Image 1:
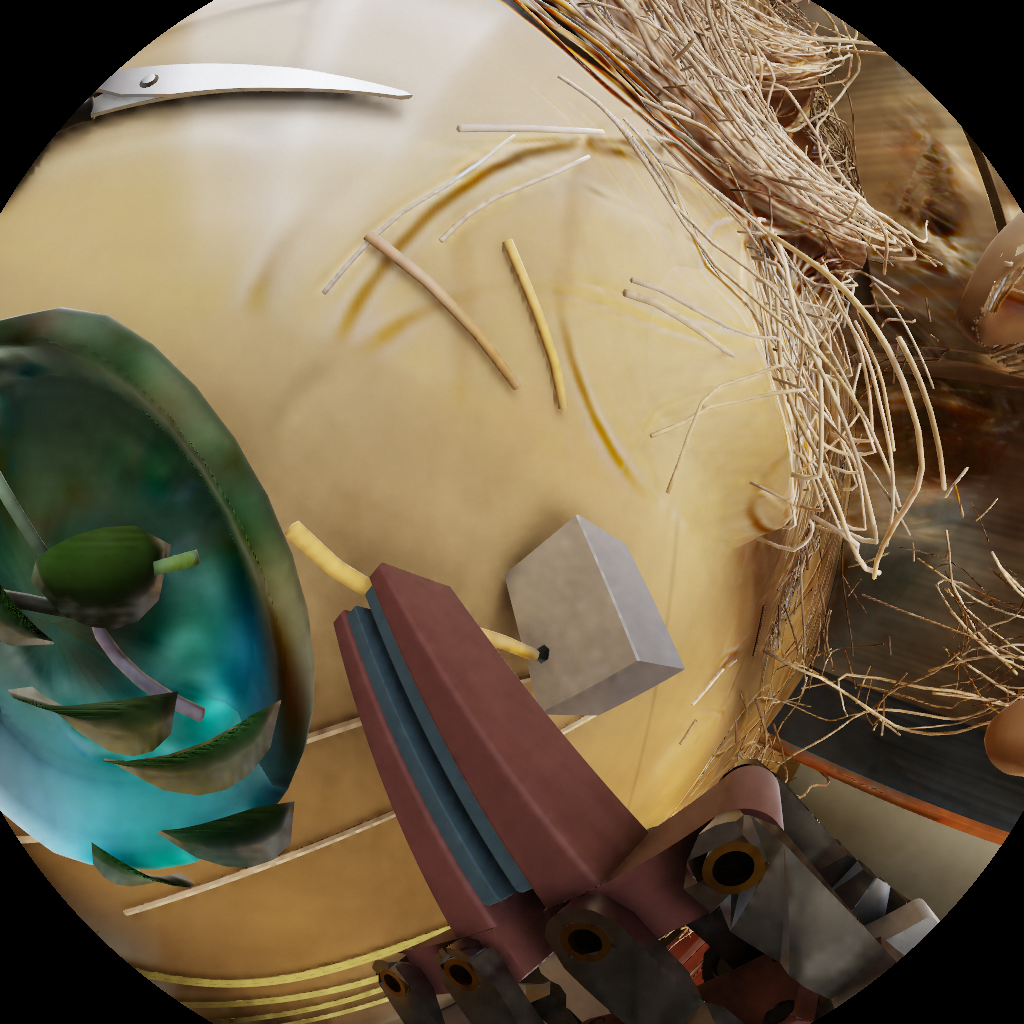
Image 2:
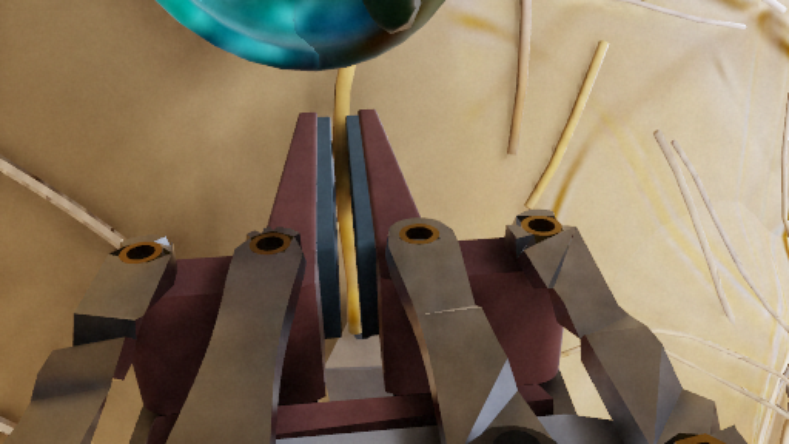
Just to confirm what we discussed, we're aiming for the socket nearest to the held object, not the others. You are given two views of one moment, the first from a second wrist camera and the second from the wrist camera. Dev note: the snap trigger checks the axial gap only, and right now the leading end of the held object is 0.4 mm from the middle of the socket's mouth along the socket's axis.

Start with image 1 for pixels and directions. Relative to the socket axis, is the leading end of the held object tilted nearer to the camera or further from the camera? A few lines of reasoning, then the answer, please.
If it were straight, the held object would be seen about 44° from end-on
It's seen about 40° from end-on
Its rear end leans 44 - 40 = 4° nearer to the camera, so its leading end points further from the camera
So: Further

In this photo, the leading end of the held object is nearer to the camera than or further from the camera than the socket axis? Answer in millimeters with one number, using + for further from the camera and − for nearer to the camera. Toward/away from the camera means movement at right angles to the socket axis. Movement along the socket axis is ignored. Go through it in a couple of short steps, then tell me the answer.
Image 1: leading end at (534, 655), socket at (542, 653)
Image 2: leading end at (354, 332), socket at (364, 334)
Let g be the gap along the axis, d the offset away from image 1's camera, and s the offset downward in image 1
s ≈ 0.8 mm
In image 1 it looks 2.2 mm out along the axis: 0.68 g + 0.74 d = 2.2
In image 2 it looks 1.1 mm out along the axis: 0.89 g + 0.37 d - 0.27 s = 1.1
Solving: g = 0.4 mm, d = 2.6 mm
So: 2.6

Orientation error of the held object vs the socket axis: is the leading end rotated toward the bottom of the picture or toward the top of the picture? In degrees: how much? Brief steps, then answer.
Leading end at (534, 655)
50 mm back along its center line: (395, 594)
If it were straight, that would be at (379, 617)
The difference has a component of 25.5 px toward the top of the picture
At about 4.55 px/mm, that's 25.5 / 4.55 = 5.6 mm
Its rear end leans asin(5.6 / 50) = 6° that way, so its leading end points toward the bottom of the picture
So: Down, 6°
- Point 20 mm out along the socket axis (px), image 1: (490, 642)
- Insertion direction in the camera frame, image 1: [0.71, 0.37, 0.59]
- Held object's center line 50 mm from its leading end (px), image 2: (346, 147)
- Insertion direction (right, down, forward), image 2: [0.16, 0.93, 0.32]
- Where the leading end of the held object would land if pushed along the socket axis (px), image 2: (355, 333)
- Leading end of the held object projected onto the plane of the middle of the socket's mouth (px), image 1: (535, 655)
